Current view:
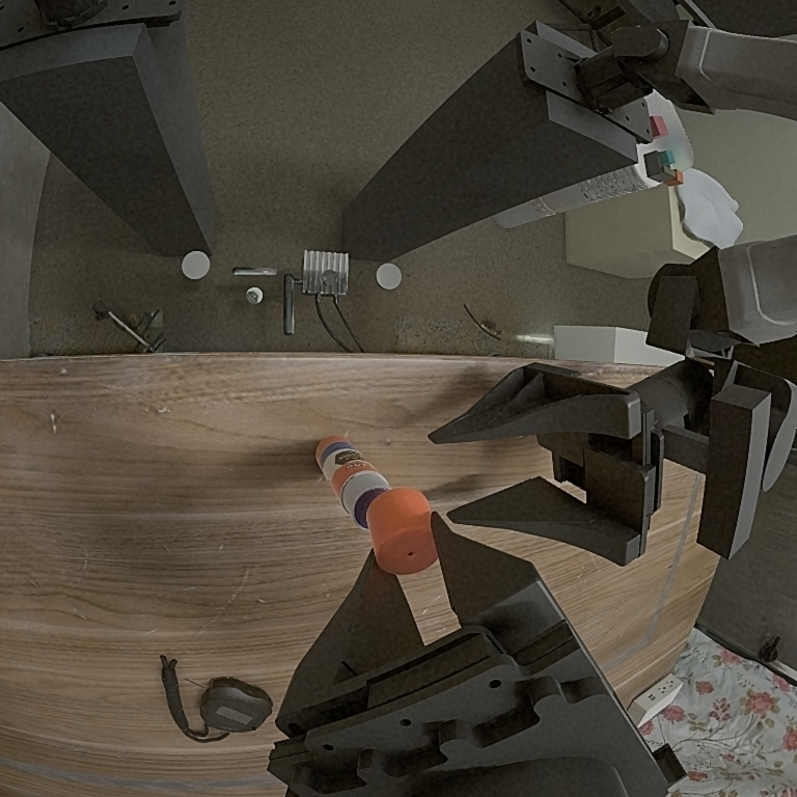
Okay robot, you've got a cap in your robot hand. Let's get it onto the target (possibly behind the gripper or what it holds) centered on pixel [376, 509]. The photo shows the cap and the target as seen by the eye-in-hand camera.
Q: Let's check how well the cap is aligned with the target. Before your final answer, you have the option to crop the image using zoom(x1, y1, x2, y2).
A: zoom(300, 410, 460, 570)
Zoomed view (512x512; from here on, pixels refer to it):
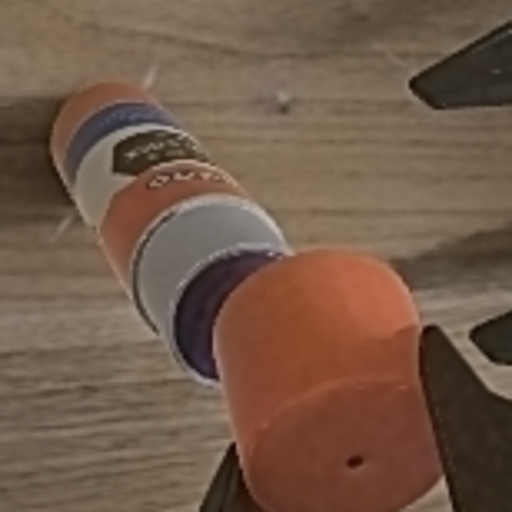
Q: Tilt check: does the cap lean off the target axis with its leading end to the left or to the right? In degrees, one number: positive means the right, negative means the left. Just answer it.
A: 8
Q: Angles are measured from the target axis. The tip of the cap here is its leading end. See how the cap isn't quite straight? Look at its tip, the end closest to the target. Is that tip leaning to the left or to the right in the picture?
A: Right
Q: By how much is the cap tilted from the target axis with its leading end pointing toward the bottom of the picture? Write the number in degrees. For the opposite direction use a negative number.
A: -16
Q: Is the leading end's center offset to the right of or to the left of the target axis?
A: right
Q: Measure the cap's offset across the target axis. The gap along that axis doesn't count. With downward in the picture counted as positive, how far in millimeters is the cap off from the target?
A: -8.4 mm
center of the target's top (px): [246, 319]
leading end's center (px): [313, 329]
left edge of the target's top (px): [166, 330]
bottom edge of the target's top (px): [248, 391]
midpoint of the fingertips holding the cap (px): [364, 417]
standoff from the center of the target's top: 23.2 mm
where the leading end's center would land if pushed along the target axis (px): [258, 266]
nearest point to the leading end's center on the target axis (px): [299, 387]
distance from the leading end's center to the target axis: 8.6 mm
